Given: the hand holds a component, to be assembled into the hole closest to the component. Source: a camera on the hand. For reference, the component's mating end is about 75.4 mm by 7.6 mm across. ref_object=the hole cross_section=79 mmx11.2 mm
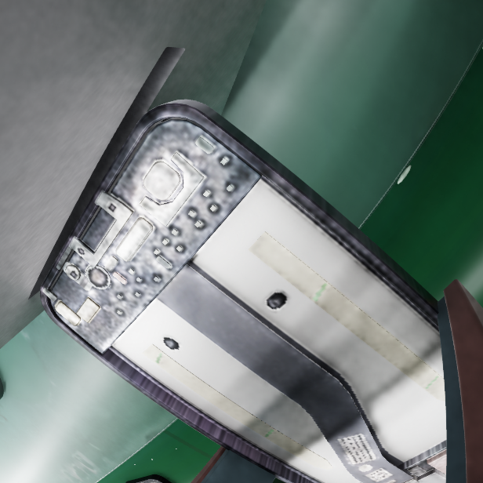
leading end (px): (86, 212)
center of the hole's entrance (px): (89, 196)
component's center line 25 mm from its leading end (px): (167, 279)
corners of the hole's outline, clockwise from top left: (165, 46), (186, 48), (49, 282), (26, 301)
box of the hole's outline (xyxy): [26, 46, 186, 301]
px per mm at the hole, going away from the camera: 1.1
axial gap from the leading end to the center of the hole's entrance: 1.3 mm
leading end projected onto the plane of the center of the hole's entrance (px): (82, 209)
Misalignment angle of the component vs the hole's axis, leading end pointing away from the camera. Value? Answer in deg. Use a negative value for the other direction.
-1.8
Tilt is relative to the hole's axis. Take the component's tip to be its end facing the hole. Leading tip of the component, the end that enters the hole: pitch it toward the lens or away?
Away
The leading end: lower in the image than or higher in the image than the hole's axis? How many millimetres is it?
3.4 mm lower
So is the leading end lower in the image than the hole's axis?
yes
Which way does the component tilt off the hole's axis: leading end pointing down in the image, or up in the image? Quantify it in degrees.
0.3° up
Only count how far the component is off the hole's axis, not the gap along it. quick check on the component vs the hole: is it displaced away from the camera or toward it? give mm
away from the camera, 3.3 mm
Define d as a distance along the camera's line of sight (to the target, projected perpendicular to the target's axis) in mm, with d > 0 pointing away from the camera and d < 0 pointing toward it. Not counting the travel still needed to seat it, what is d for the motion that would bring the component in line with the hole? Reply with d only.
-3.3
